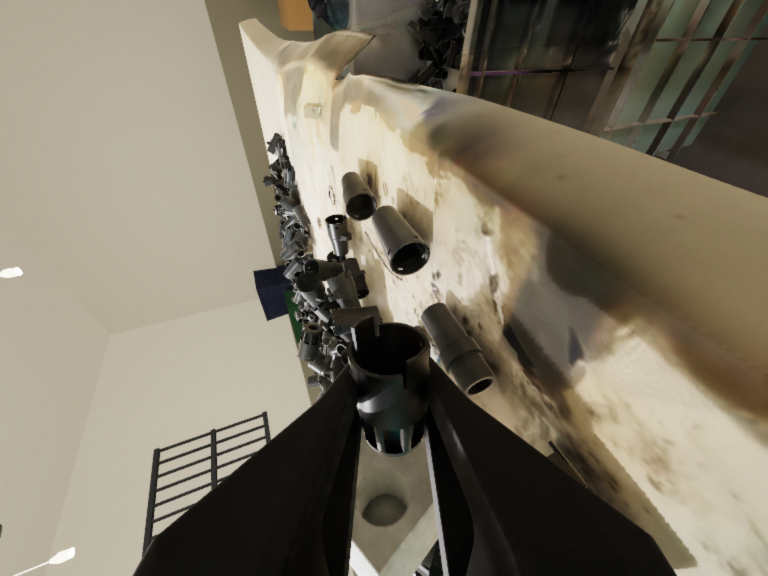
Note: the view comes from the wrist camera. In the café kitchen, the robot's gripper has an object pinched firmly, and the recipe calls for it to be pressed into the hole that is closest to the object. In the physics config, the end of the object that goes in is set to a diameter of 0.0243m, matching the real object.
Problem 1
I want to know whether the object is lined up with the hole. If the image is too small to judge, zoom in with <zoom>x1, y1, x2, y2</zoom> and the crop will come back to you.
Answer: <zoom>240, 236, 580, 576</zoom>
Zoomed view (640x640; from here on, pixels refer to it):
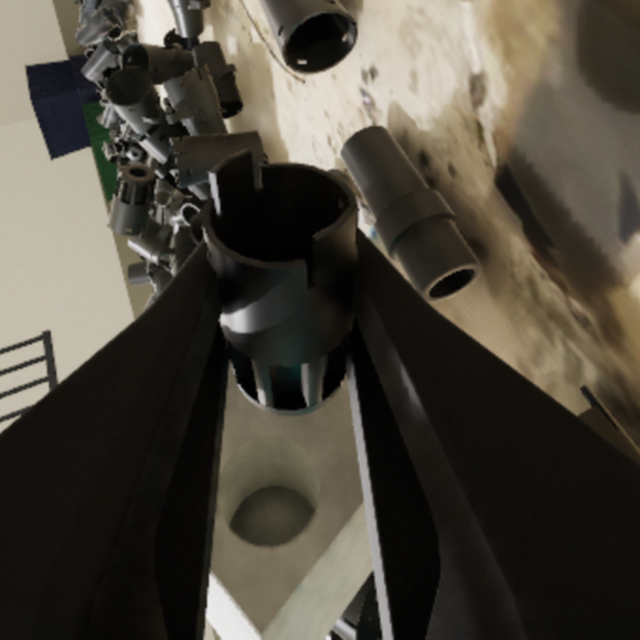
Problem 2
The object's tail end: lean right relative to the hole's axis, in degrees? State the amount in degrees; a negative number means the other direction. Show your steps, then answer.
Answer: Leading end at (290, 362)
30 mm back along its center line: (282, 247)
If it were straight, that would be at (281, 247)
The difference has a component of 0.8 px right
At about 6.08 px/mm, that's 0.8 / 6.08 = 0.1 mm
Its tail end leans asin(0.1 / 30) = 0° that way
So: 0
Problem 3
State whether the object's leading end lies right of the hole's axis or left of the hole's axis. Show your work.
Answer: Leading end at (290, 362), hole at (268, 487)
Gap along the axis ≈ 56.1 mm
Pushed straight in, it lands at (300, 510)
Its miss has a component of 29.6 px right
Scale that way ≈ 4.12 px/mm
Offset = 29.6 / 4.12 = 7.2 mm
So: Right
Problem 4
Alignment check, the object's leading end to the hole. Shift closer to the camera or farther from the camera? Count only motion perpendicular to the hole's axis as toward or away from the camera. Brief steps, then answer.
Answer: Leading end at (290, 362), hole at (268, 487)
Gap along the axis ≈ 56.1 mm
Pushed straight in, it lands at (300, 510)
Its miss has a component of 27.4 px closer to the camera
Scale that way ≈ 4.51 px/mm
Offset = 27.4 / 4.51 = 6.1 mm
So: Farther
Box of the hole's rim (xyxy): [217, 435, 319, 546]
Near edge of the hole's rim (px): (273, 546)
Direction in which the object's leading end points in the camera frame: [0.06, 0.86, 0.51]
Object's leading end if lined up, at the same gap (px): (250, 339)
